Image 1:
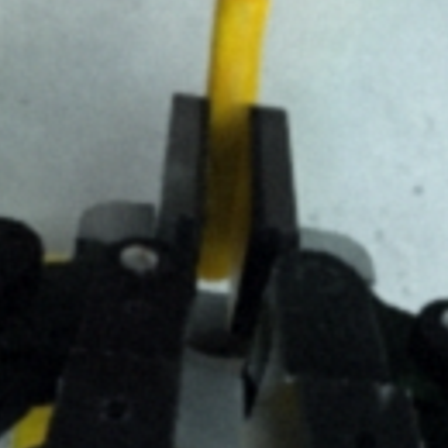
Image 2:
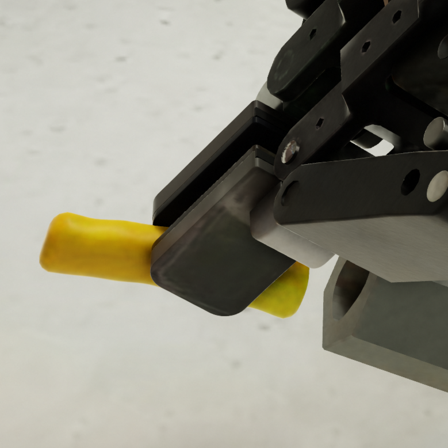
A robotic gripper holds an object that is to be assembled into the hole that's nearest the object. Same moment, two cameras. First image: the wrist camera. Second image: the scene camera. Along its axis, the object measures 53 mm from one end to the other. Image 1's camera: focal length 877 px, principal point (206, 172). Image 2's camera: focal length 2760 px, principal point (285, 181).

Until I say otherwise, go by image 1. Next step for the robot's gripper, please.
Tilt the object's rear end 3° to the right and 9° toward the viewer, pivoting on its leading end. Move the object 5.0 mm to the right and 2.0 mm toward the viewer. Then push it straight in.
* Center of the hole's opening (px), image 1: (217, 328)
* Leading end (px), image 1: (201, 274)
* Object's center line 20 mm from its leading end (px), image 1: (218, 168)
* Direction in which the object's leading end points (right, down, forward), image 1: [-0.15, 0.97, 0.21]
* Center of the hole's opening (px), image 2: (352, 278)
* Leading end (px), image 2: (305, 288)
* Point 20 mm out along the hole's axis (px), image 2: (262, 246)
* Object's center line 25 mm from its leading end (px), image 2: (183, 265)
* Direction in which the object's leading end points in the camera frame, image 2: [0.96, 0.19, 0.20]
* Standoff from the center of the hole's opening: 9.2 mm
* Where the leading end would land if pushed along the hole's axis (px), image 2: (346, 303)
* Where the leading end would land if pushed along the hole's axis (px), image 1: (192, 317)
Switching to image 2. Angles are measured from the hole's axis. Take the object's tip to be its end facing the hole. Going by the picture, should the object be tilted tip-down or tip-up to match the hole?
tip-down
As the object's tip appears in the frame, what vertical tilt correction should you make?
Tip tilted down
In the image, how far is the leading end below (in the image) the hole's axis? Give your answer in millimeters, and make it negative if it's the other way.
5.1
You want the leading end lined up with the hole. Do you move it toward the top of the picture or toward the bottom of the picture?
Up
